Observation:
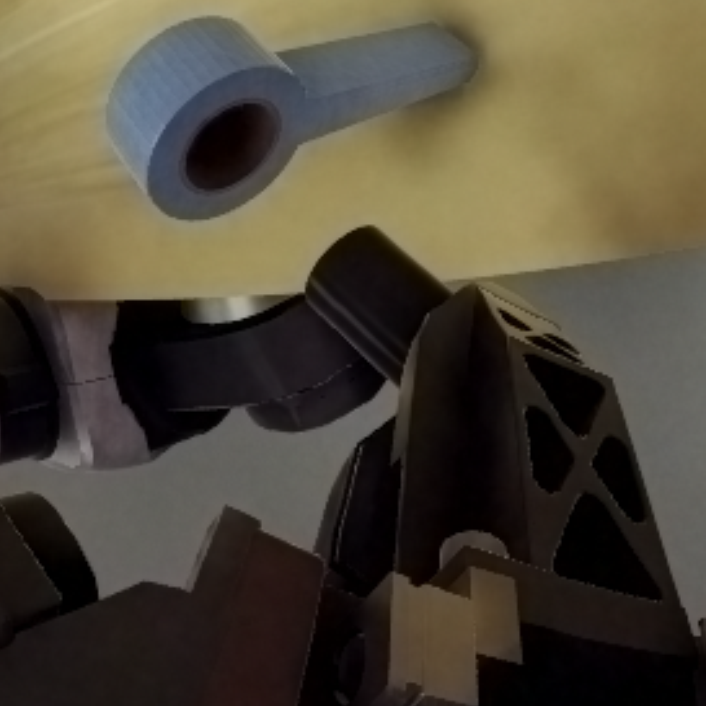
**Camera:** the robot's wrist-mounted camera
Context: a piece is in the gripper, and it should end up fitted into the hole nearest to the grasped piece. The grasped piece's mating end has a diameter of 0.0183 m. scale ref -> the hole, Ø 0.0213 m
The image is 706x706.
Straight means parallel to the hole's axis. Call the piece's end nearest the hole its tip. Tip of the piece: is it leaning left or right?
Left.
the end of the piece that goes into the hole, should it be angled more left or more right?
right
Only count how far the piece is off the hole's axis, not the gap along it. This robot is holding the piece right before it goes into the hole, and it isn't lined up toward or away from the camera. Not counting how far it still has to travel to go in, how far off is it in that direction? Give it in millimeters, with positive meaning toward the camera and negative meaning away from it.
-1.7 mm
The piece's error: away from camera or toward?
Away from the camera.
